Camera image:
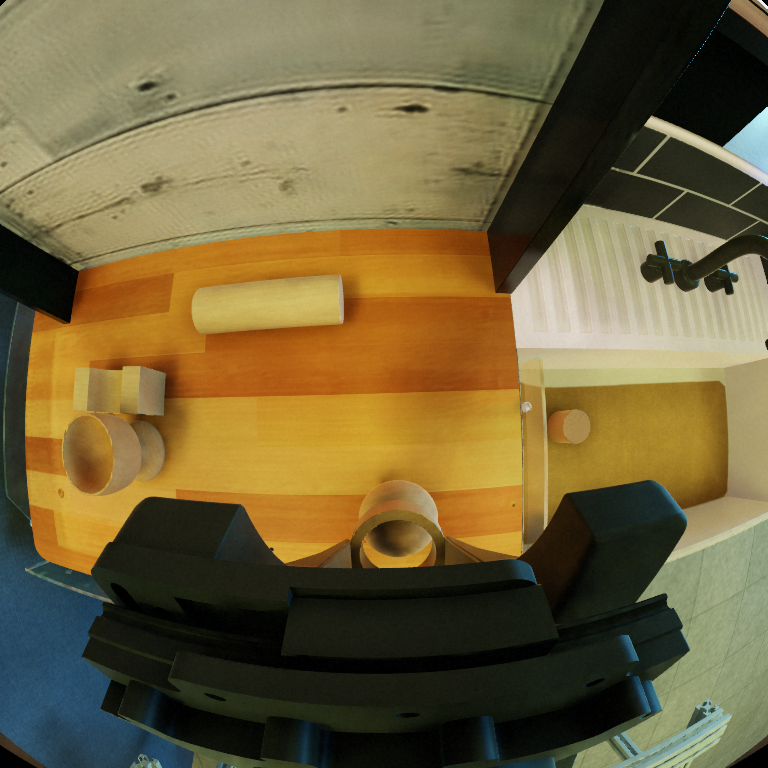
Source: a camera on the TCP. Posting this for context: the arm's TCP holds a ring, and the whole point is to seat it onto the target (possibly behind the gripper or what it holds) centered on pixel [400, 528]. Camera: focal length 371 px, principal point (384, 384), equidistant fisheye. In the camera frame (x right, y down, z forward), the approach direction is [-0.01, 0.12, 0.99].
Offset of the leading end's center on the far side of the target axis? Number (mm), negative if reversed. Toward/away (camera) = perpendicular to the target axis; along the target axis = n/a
5.1

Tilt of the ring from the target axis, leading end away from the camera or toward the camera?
Toward

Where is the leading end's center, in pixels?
(397, 541)

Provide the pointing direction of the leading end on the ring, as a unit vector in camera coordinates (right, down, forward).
[0.02, 0.04, 1.00]

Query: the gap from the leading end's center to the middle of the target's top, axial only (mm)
3.2 mm

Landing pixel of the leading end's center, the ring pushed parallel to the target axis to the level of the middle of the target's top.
(397, 539)

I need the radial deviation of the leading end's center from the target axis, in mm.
5.6 mm

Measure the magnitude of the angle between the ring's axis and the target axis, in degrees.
5 deg
